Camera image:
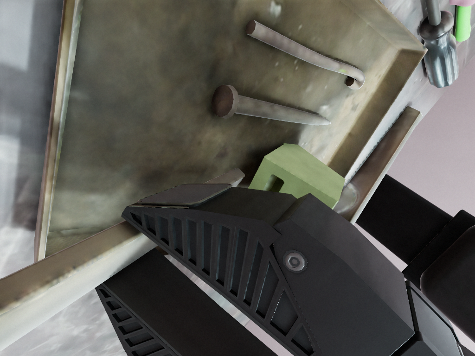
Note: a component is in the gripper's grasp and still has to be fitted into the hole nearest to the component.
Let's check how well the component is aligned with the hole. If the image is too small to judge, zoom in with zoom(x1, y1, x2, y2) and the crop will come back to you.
zoom(140, 110, 300, 270)
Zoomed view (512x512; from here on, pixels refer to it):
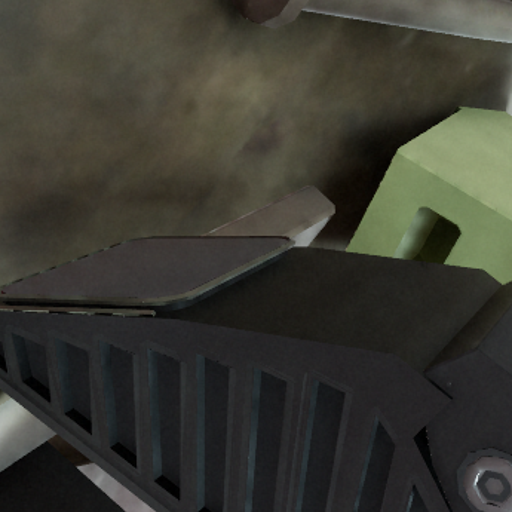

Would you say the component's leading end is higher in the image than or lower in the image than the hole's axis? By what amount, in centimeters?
0.72 cm higher

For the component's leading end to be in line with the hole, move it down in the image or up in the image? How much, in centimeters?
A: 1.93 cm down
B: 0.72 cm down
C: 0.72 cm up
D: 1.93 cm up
B

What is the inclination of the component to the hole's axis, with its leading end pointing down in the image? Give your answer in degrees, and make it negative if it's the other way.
2.4

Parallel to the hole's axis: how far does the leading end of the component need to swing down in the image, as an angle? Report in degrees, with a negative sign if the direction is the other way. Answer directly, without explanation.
-2.4

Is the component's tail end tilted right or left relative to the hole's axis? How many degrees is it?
0.1° right

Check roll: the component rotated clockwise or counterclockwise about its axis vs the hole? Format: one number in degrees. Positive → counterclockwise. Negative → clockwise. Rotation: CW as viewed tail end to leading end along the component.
-12.1

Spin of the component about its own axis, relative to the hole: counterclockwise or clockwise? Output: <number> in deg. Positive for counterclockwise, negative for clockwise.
-12.1
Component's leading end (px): (292, 236)
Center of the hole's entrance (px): (412, 269)
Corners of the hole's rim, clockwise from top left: (421, 203), (463, 229), (404, 332), (364, 307)
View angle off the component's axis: 29.2°
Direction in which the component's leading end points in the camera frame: [0.40, -0.23, 0.89]
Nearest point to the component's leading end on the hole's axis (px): (392, 289)
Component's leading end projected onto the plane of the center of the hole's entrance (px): (316, 220)
